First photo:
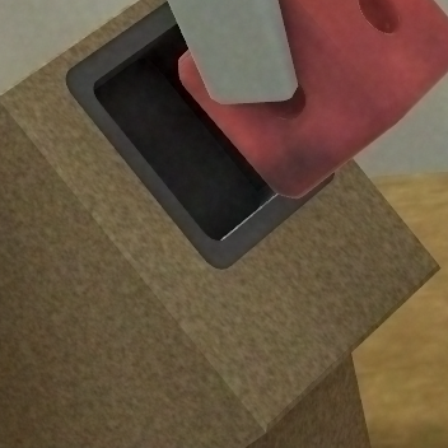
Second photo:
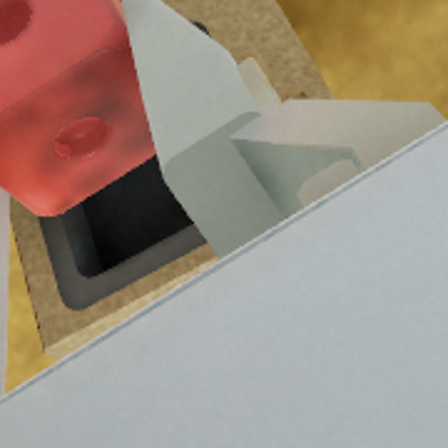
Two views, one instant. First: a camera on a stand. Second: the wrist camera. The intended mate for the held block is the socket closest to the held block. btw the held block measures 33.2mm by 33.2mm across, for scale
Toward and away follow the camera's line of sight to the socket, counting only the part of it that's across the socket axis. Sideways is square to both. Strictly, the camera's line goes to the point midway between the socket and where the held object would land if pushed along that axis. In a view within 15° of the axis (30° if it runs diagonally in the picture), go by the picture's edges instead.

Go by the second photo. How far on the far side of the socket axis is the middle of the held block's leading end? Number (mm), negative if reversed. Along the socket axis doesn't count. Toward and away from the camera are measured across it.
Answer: +4.3

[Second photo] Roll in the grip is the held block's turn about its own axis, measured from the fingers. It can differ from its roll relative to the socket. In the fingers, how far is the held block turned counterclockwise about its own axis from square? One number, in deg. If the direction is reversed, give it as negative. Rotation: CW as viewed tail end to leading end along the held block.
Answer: 0

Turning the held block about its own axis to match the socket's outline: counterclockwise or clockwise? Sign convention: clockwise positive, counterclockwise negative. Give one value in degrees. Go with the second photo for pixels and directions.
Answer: +3
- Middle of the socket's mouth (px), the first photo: (203, 126)
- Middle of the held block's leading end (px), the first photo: (265, 103)
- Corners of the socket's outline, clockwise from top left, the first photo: (87, 87), (192, 12), (315, 163), (215, 246)
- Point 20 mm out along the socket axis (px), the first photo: (268, 72)
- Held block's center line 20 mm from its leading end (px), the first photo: (333, 47)
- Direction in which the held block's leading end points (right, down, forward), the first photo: [-0.58, 0.50, 0.65]
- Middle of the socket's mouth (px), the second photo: (138, 154)
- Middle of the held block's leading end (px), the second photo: (95, 111)
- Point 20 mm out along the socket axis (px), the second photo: (94, 106)
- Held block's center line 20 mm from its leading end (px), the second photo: (43, 58)
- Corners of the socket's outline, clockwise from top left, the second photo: (33, 126), (187, 40), (260, 187), (81, 284)
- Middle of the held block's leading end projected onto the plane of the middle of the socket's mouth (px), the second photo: (124, 142)
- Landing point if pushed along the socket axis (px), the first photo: (221, 139)

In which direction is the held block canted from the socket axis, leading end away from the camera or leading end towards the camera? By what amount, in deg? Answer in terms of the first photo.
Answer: 1° towards
